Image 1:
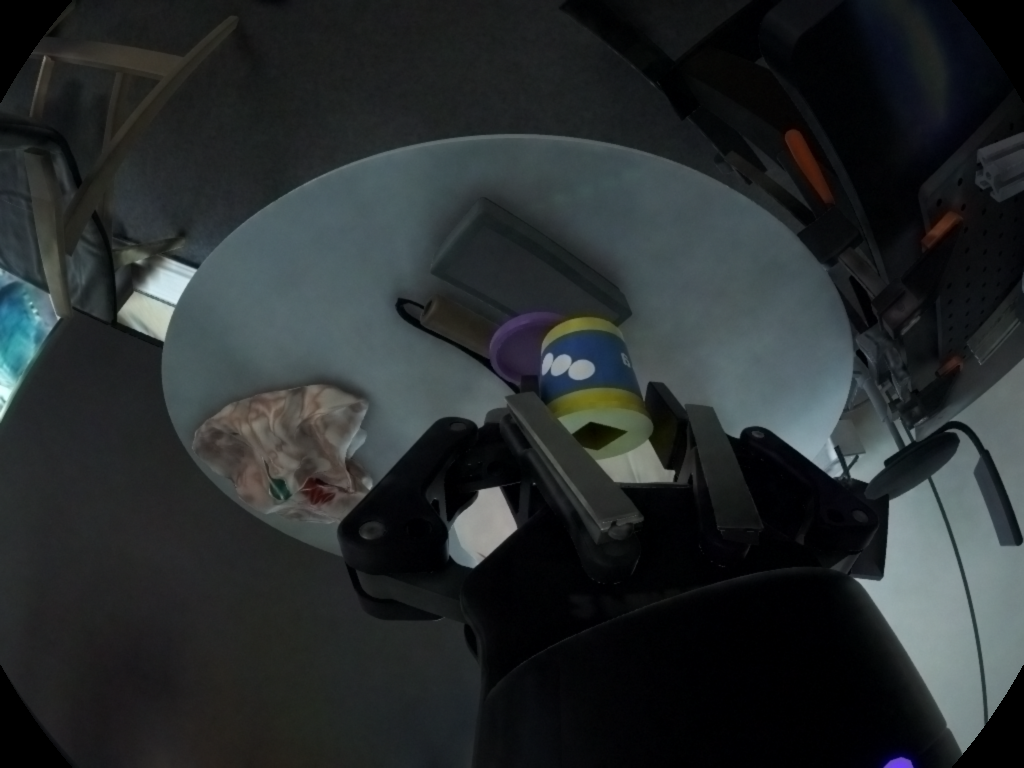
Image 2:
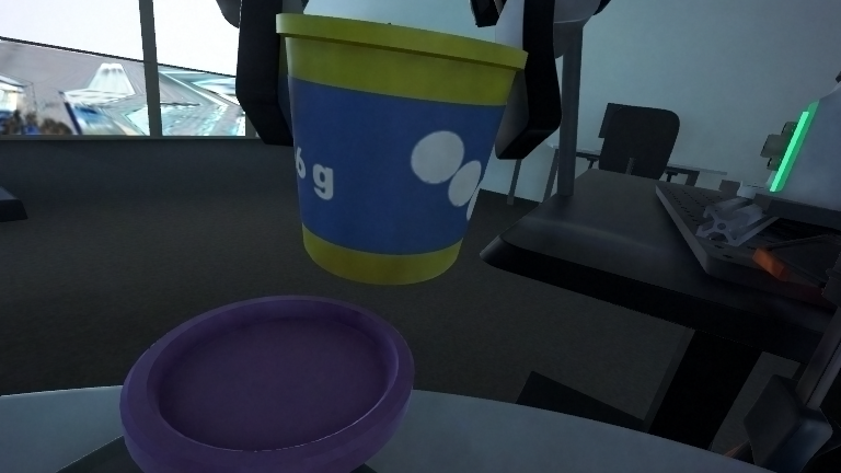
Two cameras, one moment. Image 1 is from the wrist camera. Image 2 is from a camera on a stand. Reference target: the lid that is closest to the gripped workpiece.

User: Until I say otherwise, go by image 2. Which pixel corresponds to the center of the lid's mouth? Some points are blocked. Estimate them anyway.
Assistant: (286, 354)

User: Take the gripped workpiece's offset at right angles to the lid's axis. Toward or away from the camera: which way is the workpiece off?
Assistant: Away from the camera

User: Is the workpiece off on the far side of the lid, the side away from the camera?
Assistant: Yes

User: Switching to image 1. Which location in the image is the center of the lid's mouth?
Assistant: (538, 356)

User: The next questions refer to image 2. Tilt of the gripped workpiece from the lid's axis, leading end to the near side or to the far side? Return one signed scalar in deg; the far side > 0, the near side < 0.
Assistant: 6

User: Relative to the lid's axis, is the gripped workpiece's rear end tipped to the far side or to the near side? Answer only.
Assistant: near side

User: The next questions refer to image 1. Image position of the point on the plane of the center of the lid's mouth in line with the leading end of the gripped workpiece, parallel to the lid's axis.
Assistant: (577, 321)

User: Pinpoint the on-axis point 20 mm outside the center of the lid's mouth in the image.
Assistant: (541, 385)

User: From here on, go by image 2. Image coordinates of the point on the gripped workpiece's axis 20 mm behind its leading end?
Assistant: (390, 168)

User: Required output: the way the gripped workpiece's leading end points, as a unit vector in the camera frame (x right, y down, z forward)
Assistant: [-0.13, 0.90, 0.41]

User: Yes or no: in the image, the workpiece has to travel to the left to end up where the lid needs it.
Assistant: Yes

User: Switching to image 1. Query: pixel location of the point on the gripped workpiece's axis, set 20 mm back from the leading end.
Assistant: (587, 380)

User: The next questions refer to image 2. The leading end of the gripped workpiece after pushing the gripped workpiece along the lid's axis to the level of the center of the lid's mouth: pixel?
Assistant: (376, 300)

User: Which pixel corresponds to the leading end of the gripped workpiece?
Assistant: (382, 246)

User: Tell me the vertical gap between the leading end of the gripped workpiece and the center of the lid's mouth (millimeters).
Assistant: 15.6

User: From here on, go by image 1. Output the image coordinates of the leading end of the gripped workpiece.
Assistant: (582, 344)
